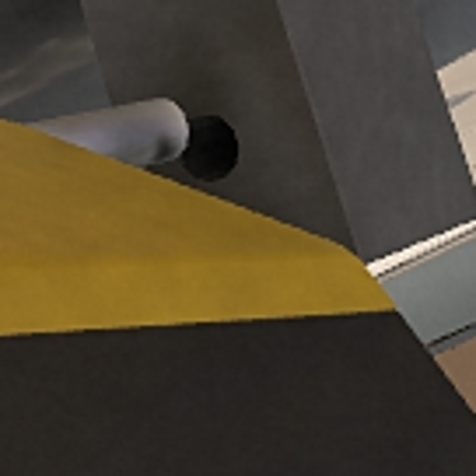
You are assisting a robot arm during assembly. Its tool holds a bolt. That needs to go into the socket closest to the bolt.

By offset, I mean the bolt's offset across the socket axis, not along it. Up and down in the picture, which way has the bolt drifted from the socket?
Up
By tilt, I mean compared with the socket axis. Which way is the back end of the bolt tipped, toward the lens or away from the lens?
Away from the lens
